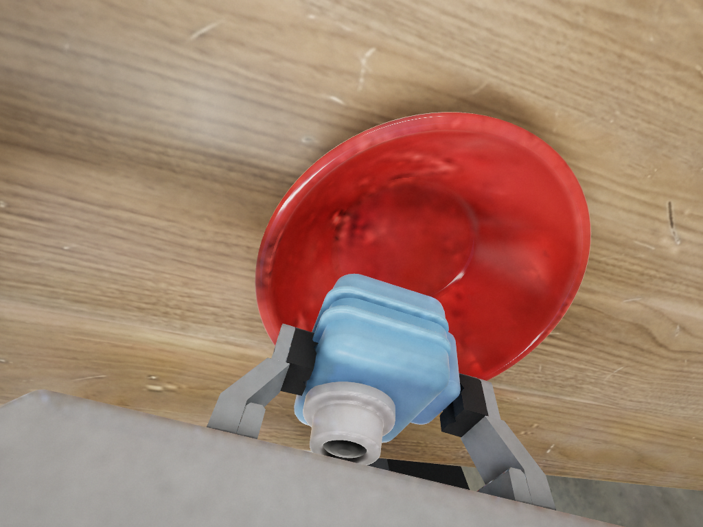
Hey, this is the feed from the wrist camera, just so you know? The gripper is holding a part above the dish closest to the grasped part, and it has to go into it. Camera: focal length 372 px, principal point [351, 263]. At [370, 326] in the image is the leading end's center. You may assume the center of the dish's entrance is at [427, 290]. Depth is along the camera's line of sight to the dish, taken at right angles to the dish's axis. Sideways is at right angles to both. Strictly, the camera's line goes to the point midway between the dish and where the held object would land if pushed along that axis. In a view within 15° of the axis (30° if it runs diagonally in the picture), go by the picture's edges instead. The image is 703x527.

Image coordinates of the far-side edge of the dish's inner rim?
[458, 388]

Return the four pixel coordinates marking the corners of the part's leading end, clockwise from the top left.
[344, 266], [446, 298], [390, 372], [309, 349]

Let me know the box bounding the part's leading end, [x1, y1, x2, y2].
[309, 266, 446, 372]

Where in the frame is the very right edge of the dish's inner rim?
[581, 234]

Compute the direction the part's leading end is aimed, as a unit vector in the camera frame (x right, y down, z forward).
[0.11, -0.67, 0.74]

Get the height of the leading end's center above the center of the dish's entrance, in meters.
0.0238 m

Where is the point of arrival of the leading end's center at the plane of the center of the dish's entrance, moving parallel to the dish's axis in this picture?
[363, 295]

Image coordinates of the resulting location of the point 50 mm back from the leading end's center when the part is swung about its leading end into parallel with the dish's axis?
[395, 428]

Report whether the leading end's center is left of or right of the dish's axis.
left

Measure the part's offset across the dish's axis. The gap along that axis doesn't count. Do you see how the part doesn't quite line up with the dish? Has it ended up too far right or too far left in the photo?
It's ended up too far left.

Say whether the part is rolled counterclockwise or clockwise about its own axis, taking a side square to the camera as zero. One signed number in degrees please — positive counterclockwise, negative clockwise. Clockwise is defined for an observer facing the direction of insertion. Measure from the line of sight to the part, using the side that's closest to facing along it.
-17

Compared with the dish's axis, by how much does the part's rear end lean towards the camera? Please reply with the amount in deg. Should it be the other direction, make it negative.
-7

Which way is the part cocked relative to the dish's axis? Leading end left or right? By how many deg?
right, 16 degrees

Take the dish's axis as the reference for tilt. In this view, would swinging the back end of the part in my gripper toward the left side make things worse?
Yes
